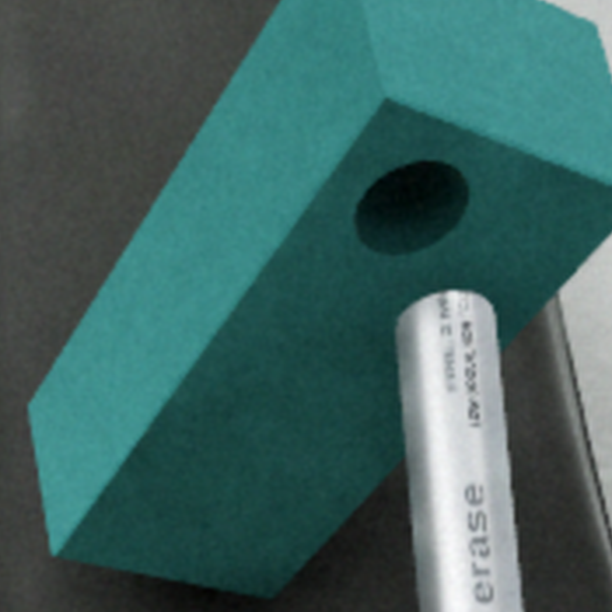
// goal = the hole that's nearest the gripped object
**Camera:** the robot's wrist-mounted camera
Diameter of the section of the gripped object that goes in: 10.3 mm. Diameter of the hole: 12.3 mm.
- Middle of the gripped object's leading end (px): [444, 315]
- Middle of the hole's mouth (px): [411, 209]
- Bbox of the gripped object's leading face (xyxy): [395, 286, 493, 344]
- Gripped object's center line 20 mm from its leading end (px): [460, 495]
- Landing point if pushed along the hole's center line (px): [421, 225]
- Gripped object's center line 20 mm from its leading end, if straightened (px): [483, 474]
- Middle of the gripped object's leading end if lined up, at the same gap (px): [434, 300]
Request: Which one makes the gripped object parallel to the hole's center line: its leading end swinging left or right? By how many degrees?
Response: 8° left
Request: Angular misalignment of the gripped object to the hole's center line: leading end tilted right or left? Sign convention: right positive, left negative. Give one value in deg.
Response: 8
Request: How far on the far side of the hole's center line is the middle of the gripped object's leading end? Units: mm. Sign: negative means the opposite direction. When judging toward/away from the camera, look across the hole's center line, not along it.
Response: 2.7
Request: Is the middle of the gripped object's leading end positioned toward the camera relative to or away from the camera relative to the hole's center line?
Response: Away
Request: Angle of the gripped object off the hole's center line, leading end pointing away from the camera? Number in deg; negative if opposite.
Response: -8
